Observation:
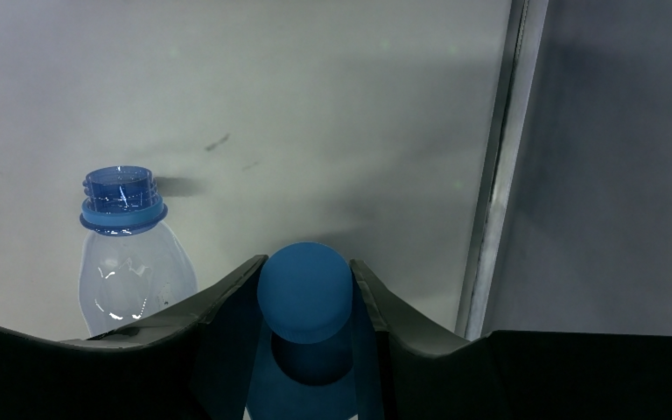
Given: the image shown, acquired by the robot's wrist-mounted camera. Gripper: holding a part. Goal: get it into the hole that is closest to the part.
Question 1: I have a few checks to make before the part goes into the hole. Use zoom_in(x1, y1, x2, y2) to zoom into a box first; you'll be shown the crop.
zoom_in(130, 180, 370, 420)
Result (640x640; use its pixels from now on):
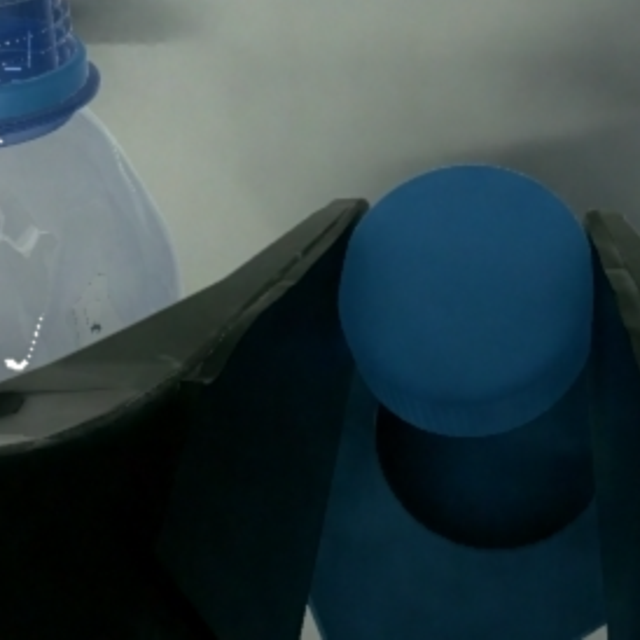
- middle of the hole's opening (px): x=496, y=418
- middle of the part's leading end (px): x=473, y=312
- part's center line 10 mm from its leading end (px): x=466, y=280
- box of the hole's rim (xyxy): [374, 302, 615, 549]
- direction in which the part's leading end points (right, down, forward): [0.02, 0.58, 0.82]
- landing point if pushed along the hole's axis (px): x=463, y=374
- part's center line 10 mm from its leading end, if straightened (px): x=477, y=283
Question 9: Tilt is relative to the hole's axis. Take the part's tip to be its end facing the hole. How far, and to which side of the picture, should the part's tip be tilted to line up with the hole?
8° to the left
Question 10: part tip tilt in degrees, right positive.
8
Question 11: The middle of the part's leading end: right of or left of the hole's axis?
left
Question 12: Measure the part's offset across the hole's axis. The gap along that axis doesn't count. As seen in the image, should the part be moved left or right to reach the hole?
Right
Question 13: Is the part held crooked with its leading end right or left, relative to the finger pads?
right
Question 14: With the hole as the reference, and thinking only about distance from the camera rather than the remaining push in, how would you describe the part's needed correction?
Closer to the camera
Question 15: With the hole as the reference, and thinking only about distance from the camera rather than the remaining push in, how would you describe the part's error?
Further from the camera than the target
